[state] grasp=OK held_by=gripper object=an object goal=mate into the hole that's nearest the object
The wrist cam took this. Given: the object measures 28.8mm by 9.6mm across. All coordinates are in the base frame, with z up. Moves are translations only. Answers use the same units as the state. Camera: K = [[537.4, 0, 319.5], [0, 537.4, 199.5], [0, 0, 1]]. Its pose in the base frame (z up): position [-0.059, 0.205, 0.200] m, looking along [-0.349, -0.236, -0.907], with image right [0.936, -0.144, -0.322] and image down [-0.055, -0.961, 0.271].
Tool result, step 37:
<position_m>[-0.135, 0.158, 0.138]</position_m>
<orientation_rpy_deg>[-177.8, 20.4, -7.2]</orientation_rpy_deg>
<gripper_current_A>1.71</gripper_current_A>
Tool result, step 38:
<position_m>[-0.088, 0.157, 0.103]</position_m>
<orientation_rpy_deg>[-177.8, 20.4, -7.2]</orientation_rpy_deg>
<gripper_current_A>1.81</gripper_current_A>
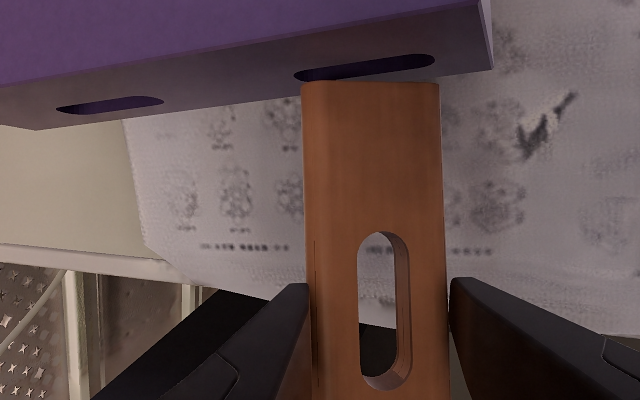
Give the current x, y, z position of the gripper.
[-0.088, 0.157, 0.103]
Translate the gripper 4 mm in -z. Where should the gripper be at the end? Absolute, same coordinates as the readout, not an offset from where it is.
[-0.088, 0.157, 0.099]
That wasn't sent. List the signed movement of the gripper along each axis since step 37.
[0.047, -0.001, -0.035]
